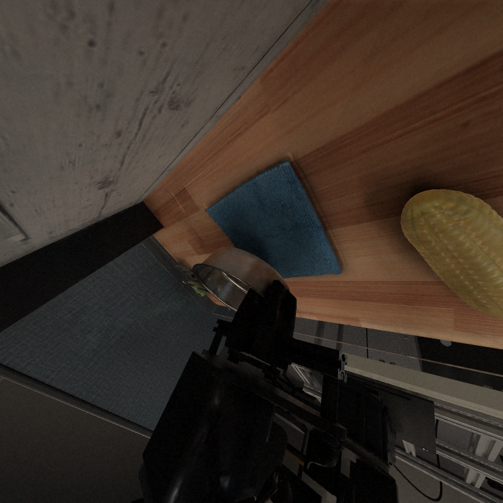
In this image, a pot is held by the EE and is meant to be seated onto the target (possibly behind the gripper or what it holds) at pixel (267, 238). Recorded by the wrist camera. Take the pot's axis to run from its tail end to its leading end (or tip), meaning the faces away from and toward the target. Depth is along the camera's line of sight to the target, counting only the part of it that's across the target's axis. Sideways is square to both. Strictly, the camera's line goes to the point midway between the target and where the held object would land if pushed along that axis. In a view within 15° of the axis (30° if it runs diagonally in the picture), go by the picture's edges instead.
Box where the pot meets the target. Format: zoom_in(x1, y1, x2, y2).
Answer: zoom_in(120, 70, 380, 330)
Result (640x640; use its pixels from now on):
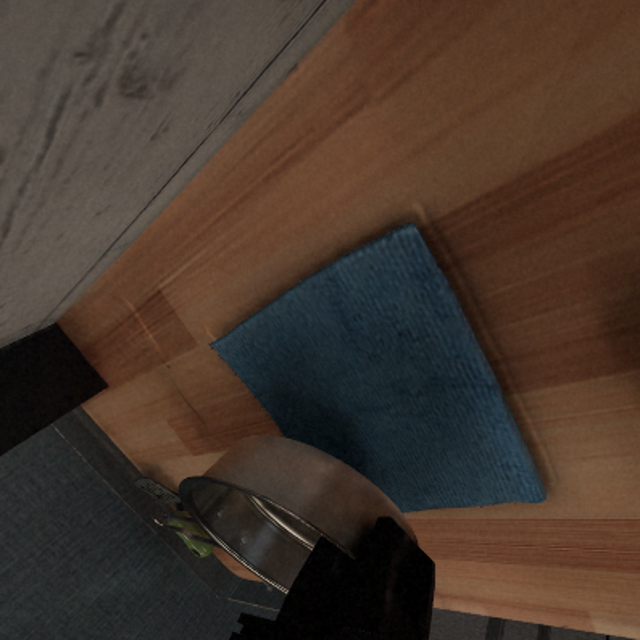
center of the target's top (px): (362, 415)
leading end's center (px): (321, 507)
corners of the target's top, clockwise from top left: (209, 343), (408, 201), (550, 503), (340, 519)
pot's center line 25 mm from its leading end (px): (289, 556)
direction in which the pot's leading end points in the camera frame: [0.49, -0.70, 0.52]
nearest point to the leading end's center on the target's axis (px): (332, 459)
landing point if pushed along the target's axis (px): (349, 463)
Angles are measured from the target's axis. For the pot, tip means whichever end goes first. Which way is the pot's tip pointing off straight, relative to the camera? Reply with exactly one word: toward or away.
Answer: toward
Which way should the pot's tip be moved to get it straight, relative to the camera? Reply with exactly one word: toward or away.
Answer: away
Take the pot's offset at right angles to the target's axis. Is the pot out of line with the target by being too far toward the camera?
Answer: No
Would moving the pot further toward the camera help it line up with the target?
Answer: Yes
